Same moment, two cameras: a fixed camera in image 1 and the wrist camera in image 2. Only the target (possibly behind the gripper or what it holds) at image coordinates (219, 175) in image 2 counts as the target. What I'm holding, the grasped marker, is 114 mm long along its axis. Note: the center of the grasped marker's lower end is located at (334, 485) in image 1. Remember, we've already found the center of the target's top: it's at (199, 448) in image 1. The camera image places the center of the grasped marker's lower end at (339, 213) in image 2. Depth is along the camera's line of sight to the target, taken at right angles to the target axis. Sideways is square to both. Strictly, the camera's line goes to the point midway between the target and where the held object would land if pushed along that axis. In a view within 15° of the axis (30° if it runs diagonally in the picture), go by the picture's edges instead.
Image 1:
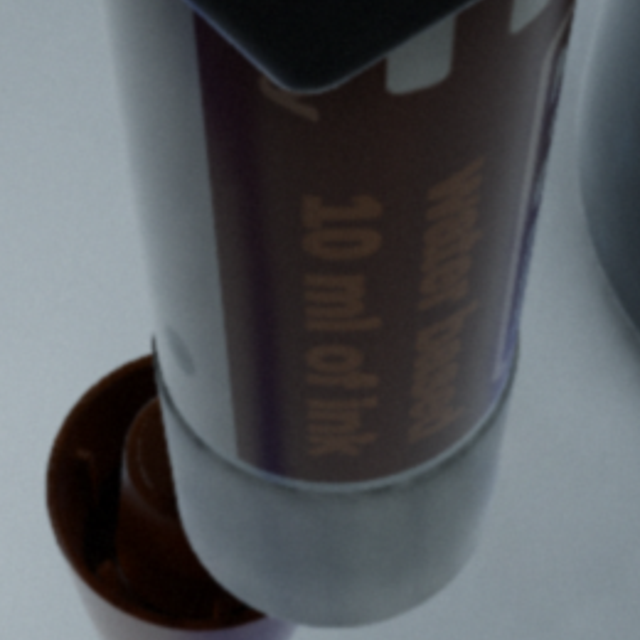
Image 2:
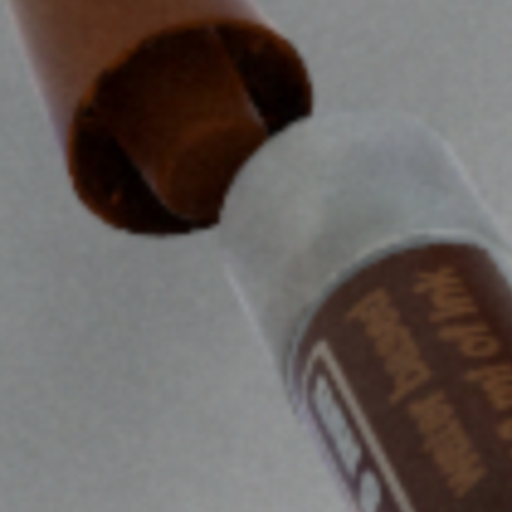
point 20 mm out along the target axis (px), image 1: (203, 276)
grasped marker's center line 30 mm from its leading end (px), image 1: (336, 150)
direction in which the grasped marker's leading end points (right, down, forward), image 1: [0.02, 0.31, 0.95]
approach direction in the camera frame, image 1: [-0.06, 0.24, 0.97]
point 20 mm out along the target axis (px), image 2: (328, 353)
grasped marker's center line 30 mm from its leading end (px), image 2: (489, 477)
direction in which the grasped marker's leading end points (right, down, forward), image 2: [-0.29, -0.45, 0.85]
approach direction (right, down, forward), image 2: [-0.36, -0.50, 0.79]
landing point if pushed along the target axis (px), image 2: (322, 187)
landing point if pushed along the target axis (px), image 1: (330, 506)
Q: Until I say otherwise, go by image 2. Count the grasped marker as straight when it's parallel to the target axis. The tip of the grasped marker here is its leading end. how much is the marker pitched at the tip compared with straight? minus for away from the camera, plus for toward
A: -6°
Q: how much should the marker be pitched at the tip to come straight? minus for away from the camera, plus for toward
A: +6°
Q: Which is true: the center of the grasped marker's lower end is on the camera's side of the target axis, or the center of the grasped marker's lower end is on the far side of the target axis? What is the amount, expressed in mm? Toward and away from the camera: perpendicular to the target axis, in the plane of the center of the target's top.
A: far side, 6 mm
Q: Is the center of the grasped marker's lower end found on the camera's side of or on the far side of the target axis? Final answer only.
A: far side
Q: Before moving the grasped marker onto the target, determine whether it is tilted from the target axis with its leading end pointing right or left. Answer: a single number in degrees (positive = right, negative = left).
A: 2
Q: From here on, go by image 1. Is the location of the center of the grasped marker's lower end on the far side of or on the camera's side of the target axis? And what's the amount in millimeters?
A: camera's side, 3 mm
